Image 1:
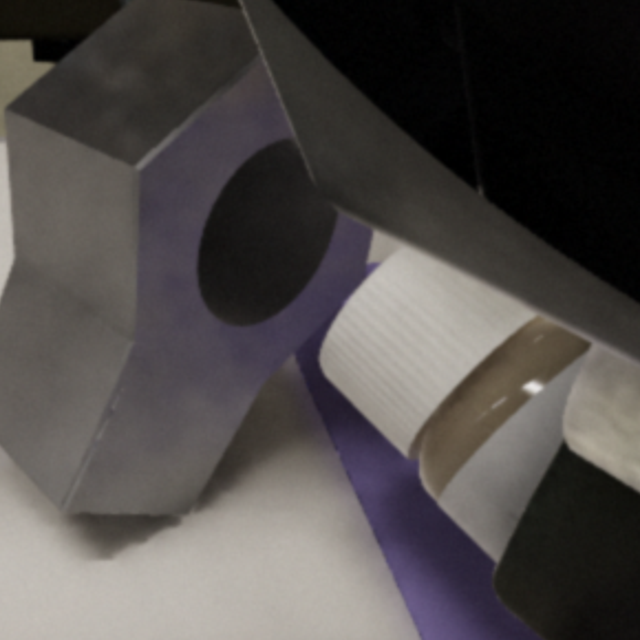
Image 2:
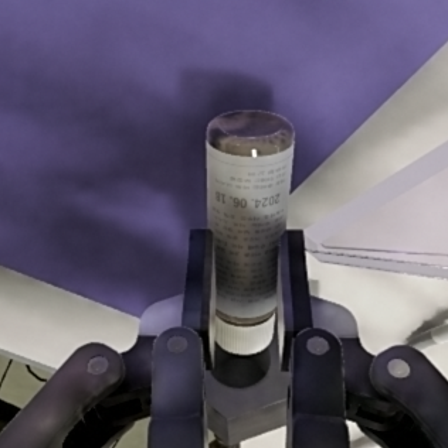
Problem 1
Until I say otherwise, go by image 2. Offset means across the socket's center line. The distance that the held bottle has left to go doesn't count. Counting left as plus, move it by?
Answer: 1.8 mm

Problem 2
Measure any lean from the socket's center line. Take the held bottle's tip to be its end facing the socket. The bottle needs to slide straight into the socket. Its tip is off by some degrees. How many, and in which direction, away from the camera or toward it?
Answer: 16 degrees, toward the camera.

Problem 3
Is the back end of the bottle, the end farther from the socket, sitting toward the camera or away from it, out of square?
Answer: Away from it

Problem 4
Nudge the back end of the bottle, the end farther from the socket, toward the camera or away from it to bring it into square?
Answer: Toward the camera

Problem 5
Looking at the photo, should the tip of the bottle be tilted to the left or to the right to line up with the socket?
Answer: To the right.

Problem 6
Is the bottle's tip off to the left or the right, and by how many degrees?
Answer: The left, 2°

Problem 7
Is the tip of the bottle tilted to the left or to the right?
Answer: The tip is tilted to the left.
